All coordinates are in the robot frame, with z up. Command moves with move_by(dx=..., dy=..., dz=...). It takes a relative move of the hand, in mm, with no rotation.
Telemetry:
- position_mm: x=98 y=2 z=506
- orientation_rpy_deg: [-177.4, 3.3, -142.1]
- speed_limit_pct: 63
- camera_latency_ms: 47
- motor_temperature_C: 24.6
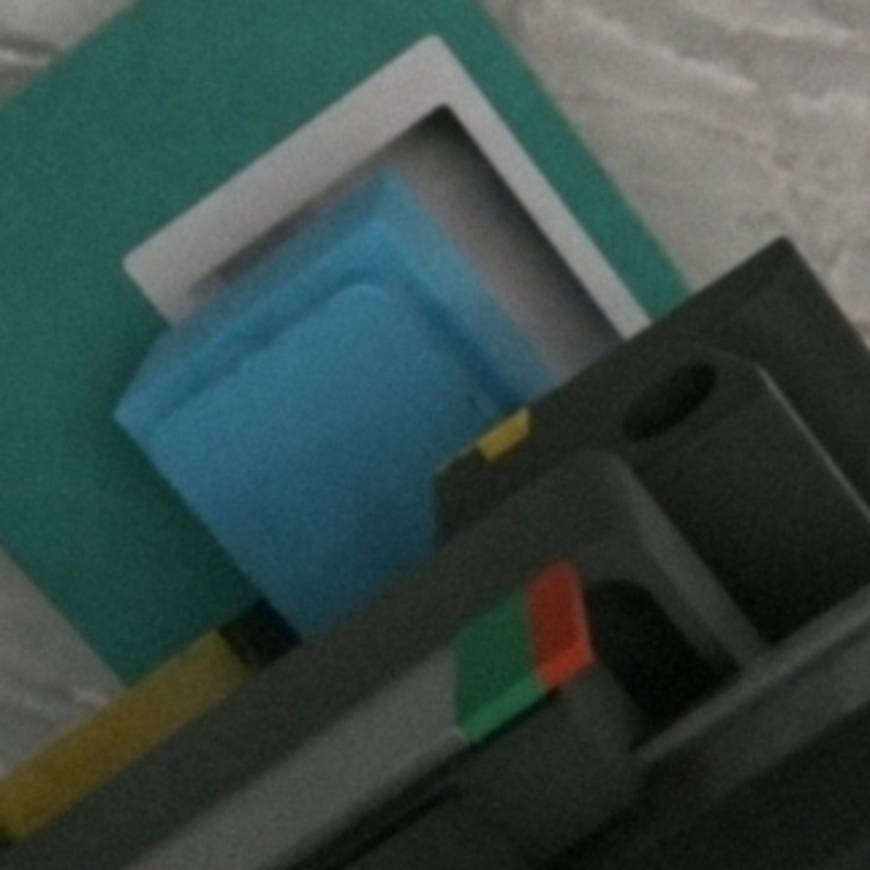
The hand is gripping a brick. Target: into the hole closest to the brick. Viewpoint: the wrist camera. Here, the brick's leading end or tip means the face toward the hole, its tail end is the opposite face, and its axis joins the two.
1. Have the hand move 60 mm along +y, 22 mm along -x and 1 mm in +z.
move_by(dx=-22, dy=60, dz=1)
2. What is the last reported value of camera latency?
47 ms
